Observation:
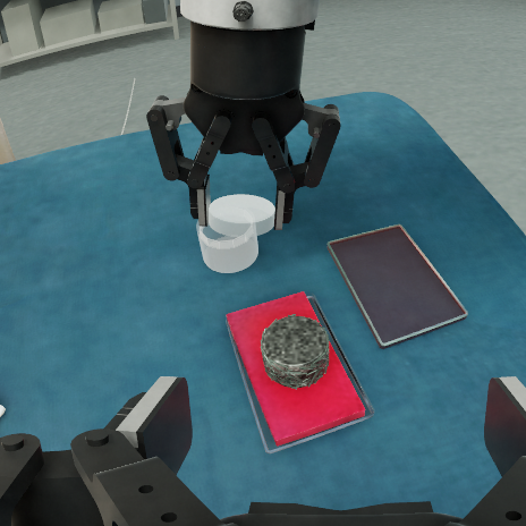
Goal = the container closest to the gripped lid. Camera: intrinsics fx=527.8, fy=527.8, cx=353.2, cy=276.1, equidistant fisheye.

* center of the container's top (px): (225, 223)
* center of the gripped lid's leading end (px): (241, 221)
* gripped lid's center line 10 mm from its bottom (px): (241, 210)
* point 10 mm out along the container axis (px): (224, 214)
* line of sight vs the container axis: 51.0 degrees
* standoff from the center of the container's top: 17 mm
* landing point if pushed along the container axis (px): (243, 237)
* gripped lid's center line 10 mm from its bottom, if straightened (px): (240, 211)
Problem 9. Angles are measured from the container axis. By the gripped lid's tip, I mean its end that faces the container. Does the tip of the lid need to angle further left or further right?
Further right
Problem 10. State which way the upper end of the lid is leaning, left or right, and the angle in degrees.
Right, 8.3 degrees
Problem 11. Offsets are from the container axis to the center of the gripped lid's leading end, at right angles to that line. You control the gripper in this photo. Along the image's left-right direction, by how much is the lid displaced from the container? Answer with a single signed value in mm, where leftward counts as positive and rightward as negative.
-13 mm
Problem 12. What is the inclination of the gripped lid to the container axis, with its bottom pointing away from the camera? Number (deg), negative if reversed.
-11.5
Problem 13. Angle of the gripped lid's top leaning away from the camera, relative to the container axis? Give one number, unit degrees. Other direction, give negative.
11.5
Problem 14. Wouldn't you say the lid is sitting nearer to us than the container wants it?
Yes
